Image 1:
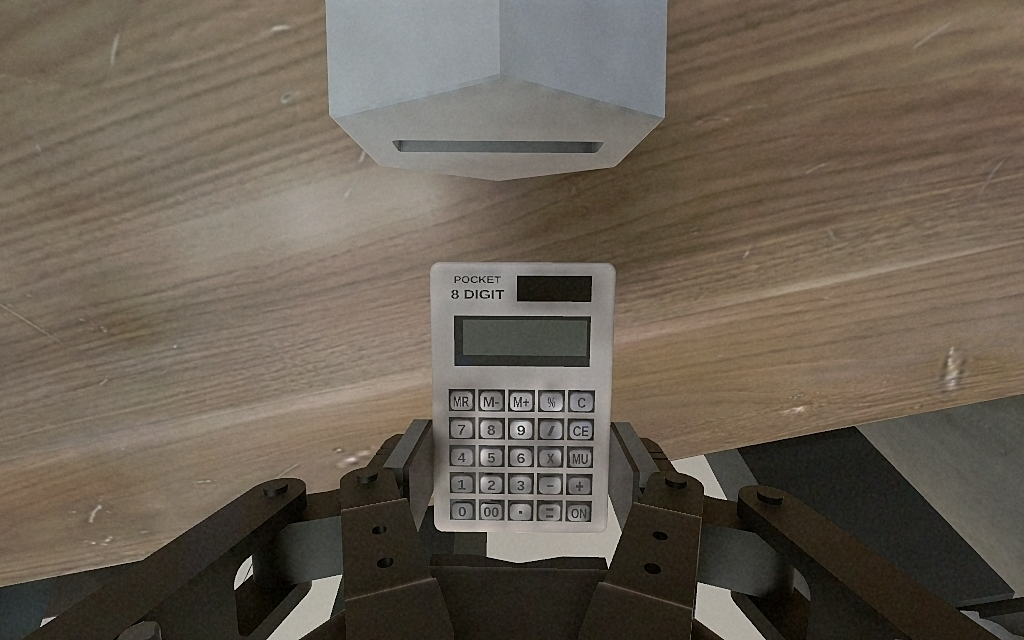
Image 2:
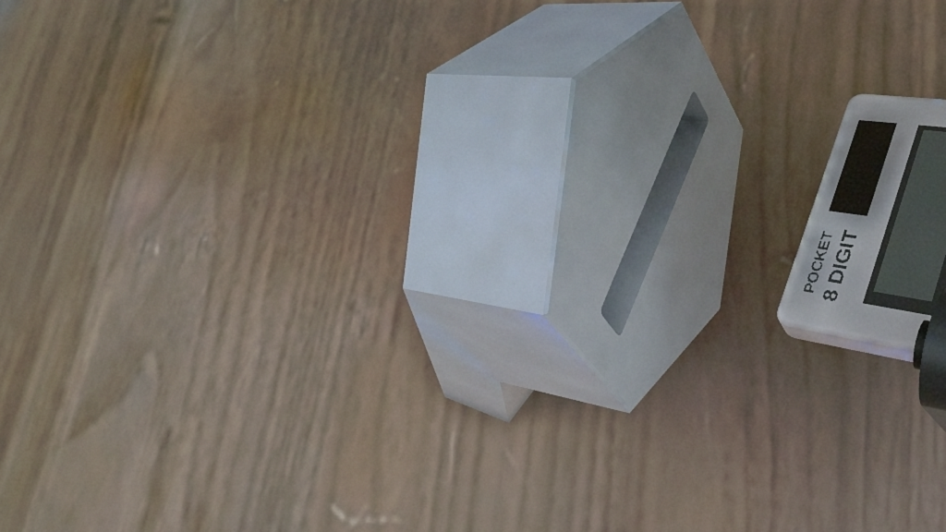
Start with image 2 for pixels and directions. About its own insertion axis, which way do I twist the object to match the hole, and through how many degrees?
Clockwise, through 3 degrees.
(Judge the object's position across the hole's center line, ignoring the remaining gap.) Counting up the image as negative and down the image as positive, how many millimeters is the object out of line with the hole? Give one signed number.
-3 mm
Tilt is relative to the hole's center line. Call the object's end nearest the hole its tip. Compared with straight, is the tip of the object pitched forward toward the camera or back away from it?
The tip is pitched forward toward the camera.
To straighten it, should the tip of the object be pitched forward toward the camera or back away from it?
The tip should be pitched back away from the camera.
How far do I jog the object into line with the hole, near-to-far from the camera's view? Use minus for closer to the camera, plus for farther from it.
-8 mm
